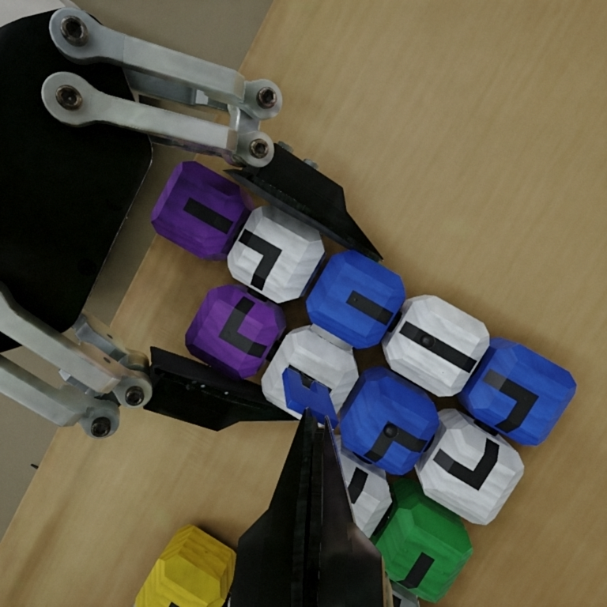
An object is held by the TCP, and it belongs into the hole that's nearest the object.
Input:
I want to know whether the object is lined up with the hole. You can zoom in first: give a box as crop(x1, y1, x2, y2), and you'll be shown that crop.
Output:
crop(230, 310, 350, 430)
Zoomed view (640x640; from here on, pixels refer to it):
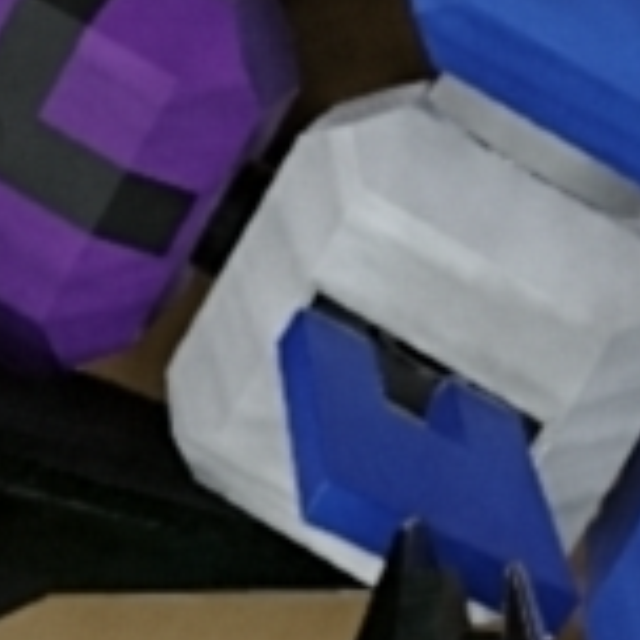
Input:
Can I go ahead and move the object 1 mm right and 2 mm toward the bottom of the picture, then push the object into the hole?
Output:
Not yet. Tilt the object's rear end 12° left and 16° toward the top of the picture, pivoting on its leading end. Then make that move, and guide it straight in.
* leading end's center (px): (393, 359)
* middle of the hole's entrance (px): (415, 382)
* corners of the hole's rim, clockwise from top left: (316, 289), (545, 424), (514, 476), (286, 341)
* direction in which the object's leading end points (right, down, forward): [-0.12, -0.31, 0.94]
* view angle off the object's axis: 29°
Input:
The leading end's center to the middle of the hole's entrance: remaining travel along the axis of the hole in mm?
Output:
Unclear when looking along the axis: roughly 0 to 7 mm. A look from the side would help.
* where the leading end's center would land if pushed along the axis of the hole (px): (400, 343)
